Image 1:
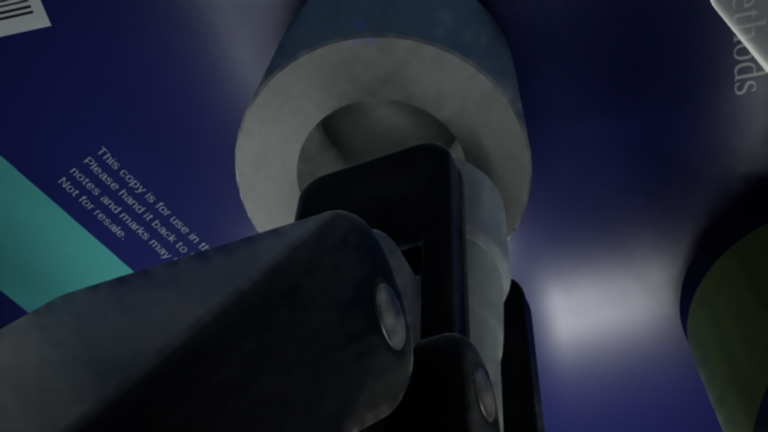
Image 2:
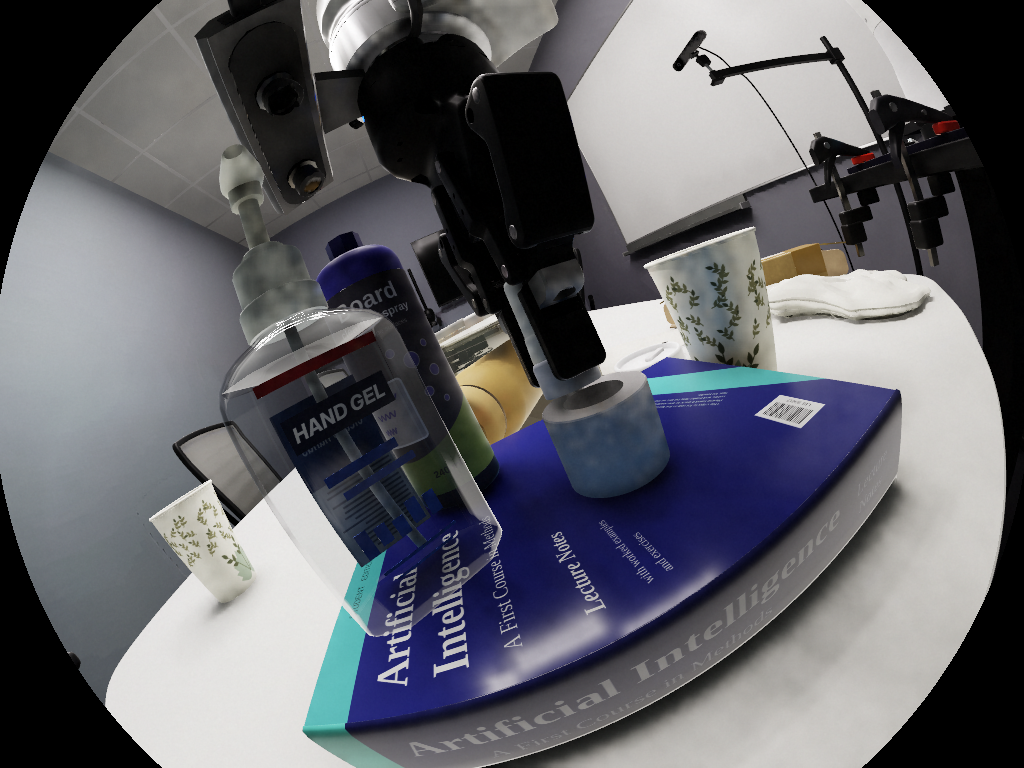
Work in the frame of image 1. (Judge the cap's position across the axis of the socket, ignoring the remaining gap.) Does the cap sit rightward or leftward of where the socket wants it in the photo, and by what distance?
Rightward, 6 mm

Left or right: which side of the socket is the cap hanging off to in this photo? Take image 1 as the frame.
right

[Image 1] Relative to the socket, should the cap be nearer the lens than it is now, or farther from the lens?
Nearer

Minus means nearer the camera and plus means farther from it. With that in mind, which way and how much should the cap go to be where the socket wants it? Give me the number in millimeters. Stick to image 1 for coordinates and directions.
-3 mm

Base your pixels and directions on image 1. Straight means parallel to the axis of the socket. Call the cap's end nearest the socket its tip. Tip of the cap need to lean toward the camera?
No

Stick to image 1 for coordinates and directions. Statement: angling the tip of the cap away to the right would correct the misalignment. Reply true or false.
true

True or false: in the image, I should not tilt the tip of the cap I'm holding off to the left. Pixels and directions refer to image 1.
True

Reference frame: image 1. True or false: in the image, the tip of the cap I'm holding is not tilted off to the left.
False
